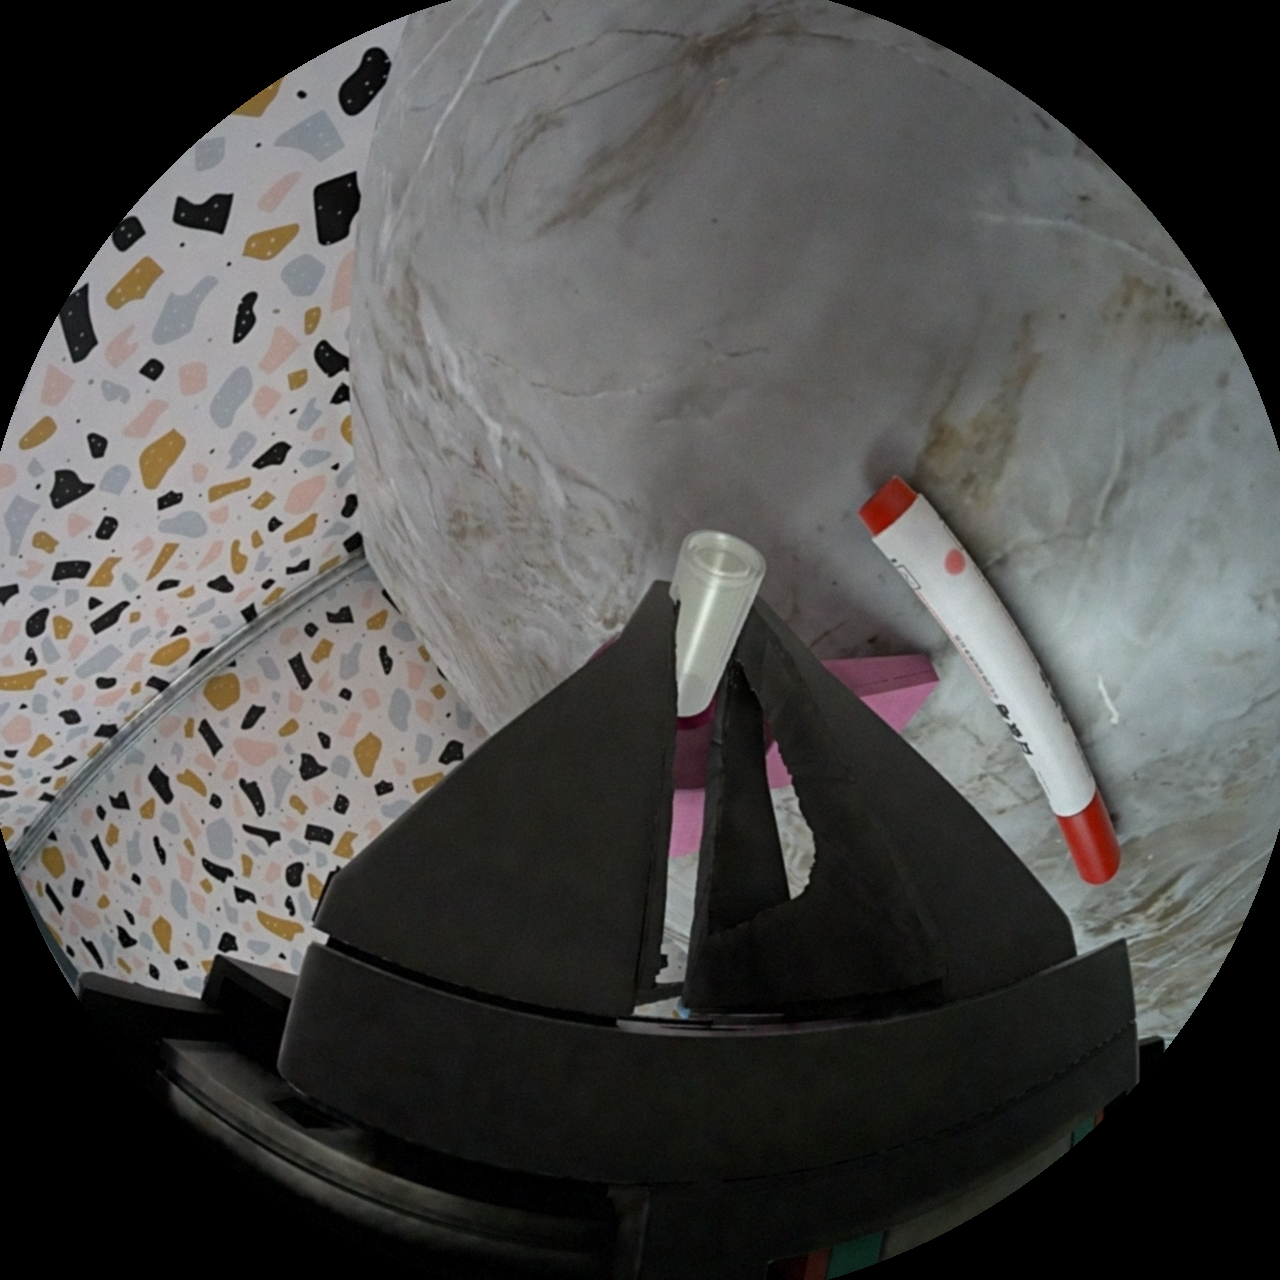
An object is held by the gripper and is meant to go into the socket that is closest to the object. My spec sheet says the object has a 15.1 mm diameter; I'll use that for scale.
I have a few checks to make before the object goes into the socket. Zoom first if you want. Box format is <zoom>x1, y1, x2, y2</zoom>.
<zoom>550, 470, 870, 790</zoom>
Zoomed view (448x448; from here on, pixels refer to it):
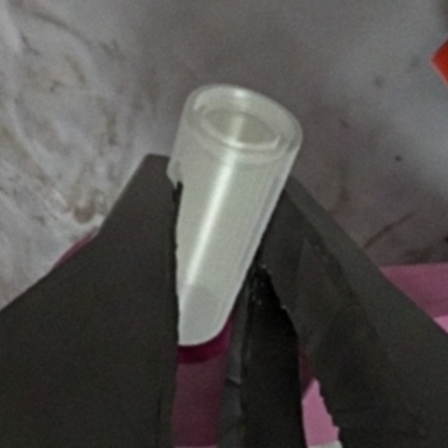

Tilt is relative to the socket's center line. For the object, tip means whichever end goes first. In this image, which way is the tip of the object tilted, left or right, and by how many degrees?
Left, 7 degrees

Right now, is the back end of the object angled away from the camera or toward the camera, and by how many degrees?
Away from the camera, 2 degrees
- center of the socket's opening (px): [180, 315]
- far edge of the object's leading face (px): [184, 271]
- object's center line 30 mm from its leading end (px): [230, 158]
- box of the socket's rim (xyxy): [122, 270, 238, 364]
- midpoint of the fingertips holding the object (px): [209, 196]
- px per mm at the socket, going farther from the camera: 5.0
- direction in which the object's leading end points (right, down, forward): [-0.15, 0.69, 0.71]
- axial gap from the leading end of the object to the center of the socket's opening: 0.23 cm
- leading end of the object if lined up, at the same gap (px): [182, 306]
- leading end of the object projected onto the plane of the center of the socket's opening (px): [178, 314]
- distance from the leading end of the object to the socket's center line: 0.04 cm
